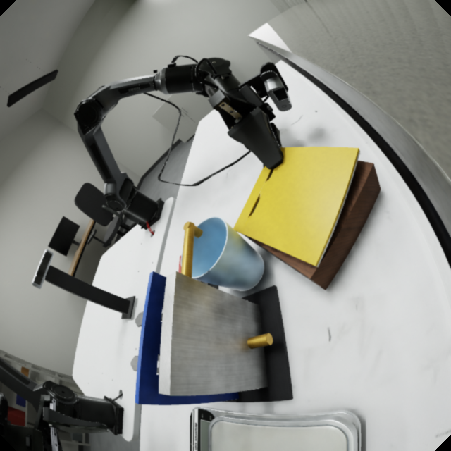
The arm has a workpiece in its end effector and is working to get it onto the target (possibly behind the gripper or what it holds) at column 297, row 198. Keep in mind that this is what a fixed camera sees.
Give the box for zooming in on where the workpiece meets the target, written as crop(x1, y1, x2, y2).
crop(150, 70, 390, 310)
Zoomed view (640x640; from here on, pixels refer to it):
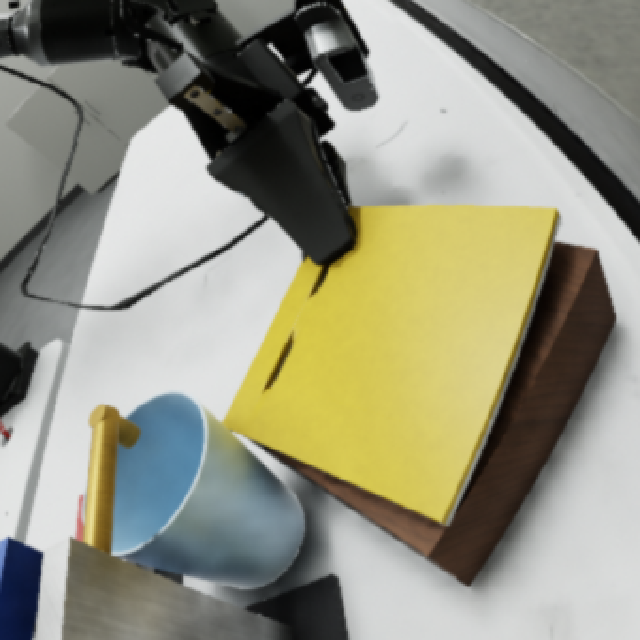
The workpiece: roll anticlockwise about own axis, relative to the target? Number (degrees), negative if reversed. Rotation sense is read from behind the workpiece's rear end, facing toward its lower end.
6.3
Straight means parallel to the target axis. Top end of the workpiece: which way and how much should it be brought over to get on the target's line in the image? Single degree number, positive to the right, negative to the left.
5.0°
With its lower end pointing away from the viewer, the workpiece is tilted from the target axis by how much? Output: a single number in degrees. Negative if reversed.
3.3
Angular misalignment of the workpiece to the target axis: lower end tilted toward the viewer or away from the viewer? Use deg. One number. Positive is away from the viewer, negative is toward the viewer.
3.3
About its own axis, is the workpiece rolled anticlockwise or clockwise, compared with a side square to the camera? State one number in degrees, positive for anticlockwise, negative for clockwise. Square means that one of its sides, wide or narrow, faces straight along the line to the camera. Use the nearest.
25.9
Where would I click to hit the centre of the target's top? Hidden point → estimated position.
(394, 343)
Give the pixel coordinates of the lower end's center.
(383, 333)
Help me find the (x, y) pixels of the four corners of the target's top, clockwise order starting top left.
(364, 215), (598, 249), (428, 557), (221, 421)
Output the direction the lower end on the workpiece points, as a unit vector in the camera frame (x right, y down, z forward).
[0.71, 0.38, 0.59]
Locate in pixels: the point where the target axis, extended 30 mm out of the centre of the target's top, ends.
(357, 298)
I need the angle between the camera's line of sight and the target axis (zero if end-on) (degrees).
45.4
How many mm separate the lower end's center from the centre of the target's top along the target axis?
9 mm
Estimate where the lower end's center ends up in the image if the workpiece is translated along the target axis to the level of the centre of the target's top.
(393, 345)
